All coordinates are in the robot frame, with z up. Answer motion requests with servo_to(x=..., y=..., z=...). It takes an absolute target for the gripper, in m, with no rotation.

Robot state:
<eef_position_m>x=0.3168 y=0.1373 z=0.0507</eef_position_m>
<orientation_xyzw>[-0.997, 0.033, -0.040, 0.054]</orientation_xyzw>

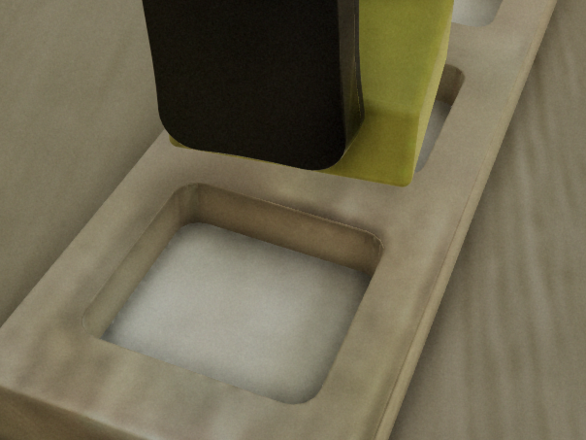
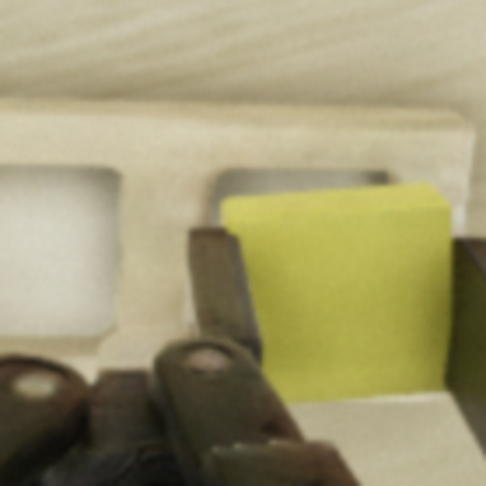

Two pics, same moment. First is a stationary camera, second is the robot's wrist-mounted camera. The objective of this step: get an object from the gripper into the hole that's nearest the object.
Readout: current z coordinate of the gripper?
0.0507

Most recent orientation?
[-0.997, 0.033, -0.040, 0.054]
